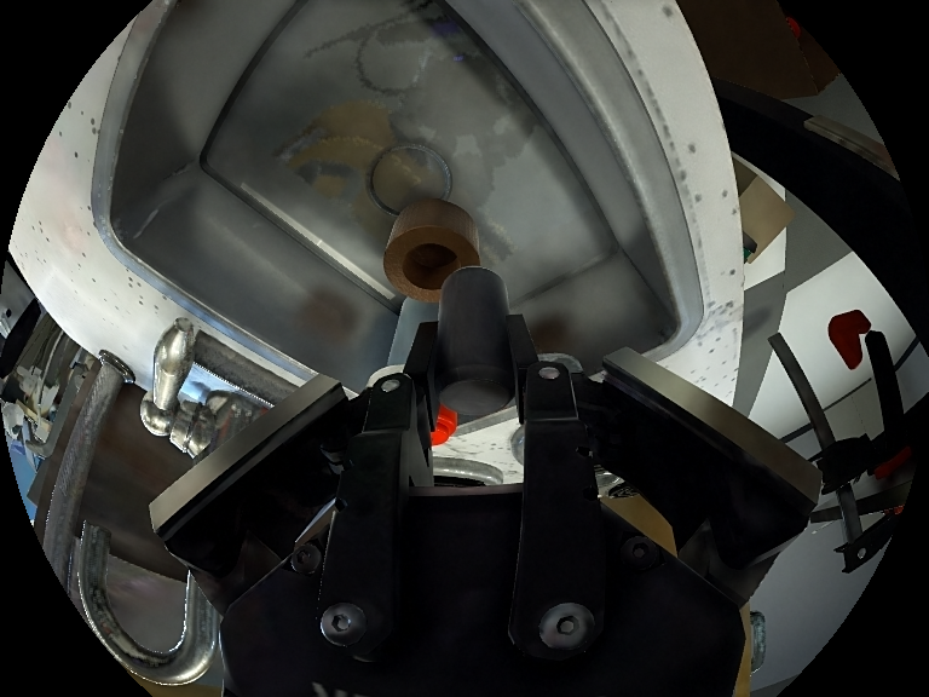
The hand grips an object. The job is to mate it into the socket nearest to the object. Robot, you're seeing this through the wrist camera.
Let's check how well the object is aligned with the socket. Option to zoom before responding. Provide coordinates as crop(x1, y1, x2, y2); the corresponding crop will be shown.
crop(360, 210, 600, 450)
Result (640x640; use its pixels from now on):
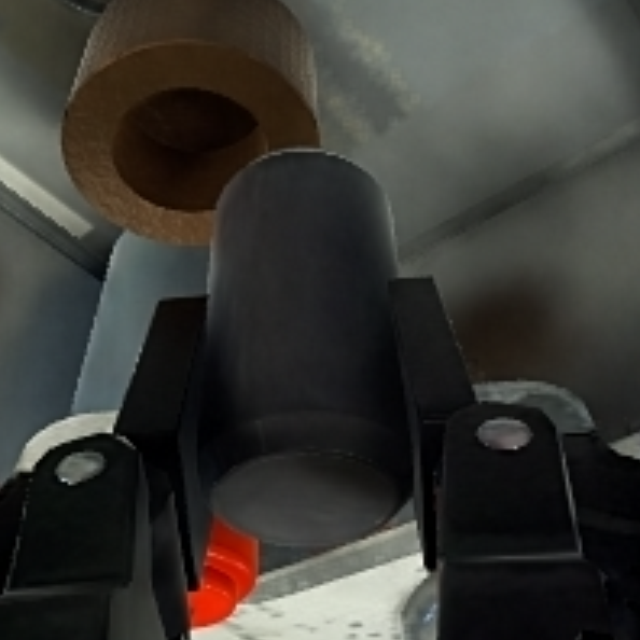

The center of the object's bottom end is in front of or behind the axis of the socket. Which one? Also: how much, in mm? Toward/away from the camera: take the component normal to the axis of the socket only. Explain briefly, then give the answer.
Leading end at (302, 206), socket at (189, 153)
Gap along the axis ≈ 20.2 mm
Pushed straight in, it lands at (299, 132)
Its miss has a component of 24.9 px toward the viewer
Scale that way ≈ 4.44 px/mm
Offset = 24.9 / 4.44 = 5.6 mm
Answer: 5.6 mm in front

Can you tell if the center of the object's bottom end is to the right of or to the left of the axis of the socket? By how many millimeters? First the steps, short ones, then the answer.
Leading end at (302, 206), socket at (189, 153)
Gap along the axis ≈ 20.2 mm
Pushed straight in, it lands at (299, 132)
Its miss has a component of 109.5 px to the right
Scale that way ≈ 5.6 px/mm
Offset = 109.5 / 5.6 = 19.6 mm
Answer: 19.6 mm right

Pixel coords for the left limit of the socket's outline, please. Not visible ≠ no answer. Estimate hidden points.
(111, 152)

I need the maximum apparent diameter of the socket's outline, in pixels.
157

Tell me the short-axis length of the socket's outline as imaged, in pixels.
123

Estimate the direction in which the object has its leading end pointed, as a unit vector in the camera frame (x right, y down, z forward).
[0.01, -0.77, 0.64]

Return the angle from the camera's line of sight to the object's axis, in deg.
39

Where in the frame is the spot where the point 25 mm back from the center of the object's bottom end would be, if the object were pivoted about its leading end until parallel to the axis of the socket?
(307, 324)
